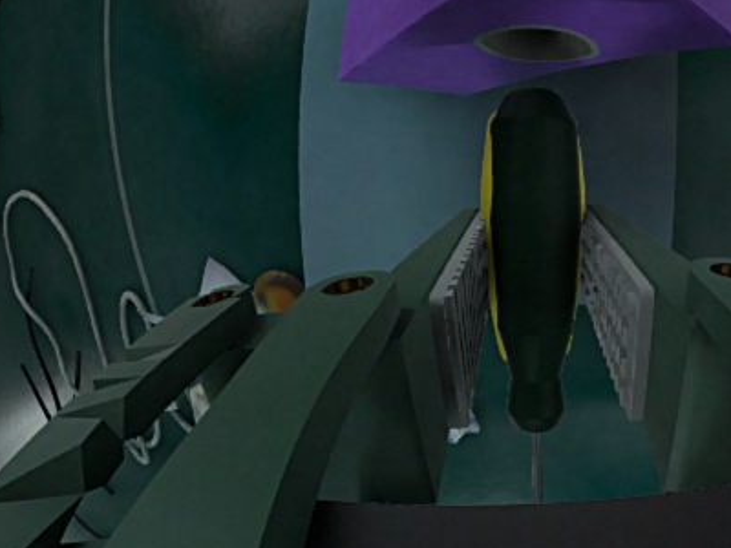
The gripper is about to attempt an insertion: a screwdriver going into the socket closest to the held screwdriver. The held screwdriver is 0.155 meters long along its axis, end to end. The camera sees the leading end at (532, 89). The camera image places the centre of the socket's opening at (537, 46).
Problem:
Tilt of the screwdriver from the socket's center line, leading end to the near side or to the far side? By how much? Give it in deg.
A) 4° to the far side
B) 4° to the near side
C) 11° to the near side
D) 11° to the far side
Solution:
A
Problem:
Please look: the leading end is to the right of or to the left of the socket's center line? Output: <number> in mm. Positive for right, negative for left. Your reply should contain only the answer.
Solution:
-0.5
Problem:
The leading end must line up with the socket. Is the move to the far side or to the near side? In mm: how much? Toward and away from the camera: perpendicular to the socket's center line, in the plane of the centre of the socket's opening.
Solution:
Near side, 0.6 mm
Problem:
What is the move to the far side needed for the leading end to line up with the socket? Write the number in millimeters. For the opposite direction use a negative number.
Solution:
-0.6
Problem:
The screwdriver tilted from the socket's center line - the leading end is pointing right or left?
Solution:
Left
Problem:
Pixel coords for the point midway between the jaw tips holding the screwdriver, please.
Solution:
(534, 249)
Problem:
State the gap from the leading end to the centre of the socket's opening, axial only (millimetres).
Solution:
12.5 mm
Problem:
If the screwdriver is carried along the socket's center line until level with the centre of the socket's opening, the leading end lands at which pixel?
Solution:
(535, 46)
